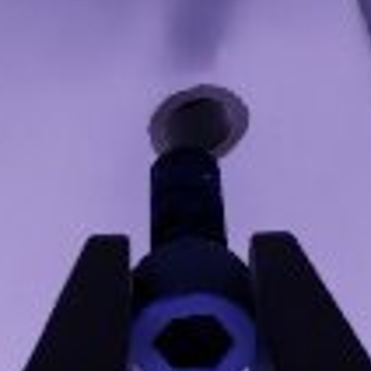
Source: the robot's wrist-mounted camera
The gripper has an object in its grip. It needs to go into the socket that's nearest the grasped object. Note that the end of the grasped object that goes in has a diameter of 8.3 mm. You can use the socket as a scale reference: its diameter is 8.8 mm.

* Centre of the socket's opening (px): (198, 126)
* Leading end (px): (184, 173)
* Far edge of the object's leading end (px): (195, 201)
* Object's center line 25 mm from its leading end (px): (187, 319)
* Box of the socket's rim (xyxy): [165, 98, 232, 154]
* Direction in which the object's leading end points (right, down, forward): [-0.02, -0.56, 0.83]
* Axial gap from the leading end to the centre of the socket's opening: 14 mm
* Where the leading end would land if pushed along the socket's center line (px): (160, 105)

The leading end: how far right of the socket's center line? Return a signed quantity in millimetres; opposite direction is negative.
-4

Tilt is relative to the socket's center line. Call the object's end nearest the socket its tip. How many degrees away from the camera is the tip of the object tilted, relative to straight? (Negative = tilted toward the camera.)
8°

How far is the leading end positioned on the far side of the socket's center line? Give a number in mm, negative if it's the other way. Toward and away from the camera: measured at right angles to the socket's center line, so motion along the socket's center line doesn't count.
-5

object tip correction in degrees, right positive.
-11

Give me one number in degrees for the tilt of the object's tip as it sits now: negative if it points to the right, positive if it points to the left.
-11°
